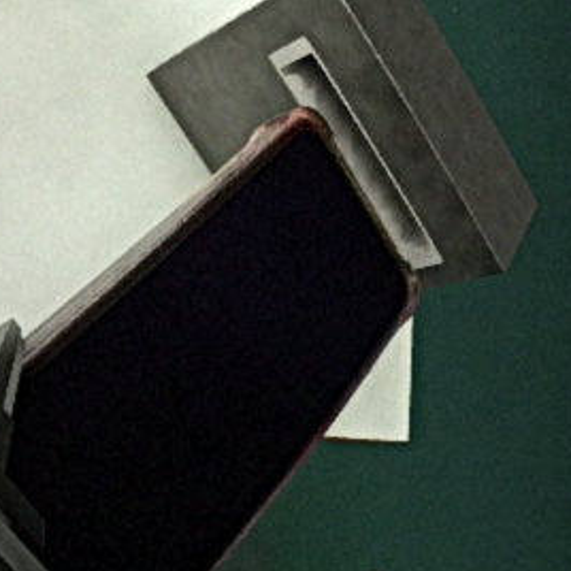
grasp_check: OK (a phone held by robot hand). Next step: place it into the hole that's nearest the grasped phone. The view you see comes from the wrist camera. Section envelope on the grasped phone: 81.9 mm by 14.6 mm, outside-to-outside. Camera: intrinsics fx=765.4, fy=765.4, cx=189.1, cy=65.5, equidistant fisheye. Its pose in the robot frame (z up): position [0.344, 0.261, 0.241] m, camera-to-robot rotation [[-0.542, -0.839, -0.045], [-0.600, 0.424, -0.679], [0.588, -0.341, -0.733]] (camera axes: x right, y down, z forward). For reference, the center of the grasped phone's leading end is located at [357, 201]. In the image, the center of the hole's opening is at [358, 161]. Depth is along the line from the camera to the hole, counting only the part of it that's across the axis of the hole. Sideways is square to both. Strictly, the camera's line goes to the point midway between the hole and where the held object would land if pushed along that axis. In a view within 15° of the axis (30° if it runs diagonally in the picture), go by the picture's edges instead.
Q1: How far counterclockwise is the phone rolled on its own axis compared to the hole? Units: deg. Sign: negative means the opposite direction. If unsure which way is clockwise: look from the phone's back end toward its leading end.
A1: -1
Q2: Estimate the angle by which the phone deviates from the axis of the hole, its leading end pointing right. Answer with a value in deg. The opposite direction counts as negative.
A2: 0
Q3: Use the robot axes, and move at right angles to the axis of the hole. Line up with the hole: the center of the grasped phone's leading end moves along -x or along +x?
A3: +x
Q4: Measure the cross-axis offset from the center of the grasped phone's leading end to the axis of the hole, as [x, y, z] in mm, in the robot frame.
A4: [8.8, 0.0, -1.8]
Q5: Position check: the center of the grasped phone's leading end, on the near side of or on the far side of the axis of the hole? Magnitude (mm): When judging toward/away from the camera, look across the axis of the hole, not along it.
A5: far side, 2 mm
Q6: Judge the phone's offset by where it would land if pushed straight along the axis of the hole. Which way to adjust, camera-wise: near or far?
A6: Near.
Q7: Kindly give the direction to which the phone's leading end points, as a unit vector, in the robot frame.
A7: [0.00, -1.00, 0.01]
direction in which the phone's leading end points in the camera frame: [0.60, -0.42, 0.67]
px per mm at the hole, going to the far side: 2.1
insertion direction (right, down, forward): [0.60, -0.42, 0.68]
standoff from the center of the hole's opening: 14 mm
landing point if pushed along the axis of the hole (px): [375, 180]
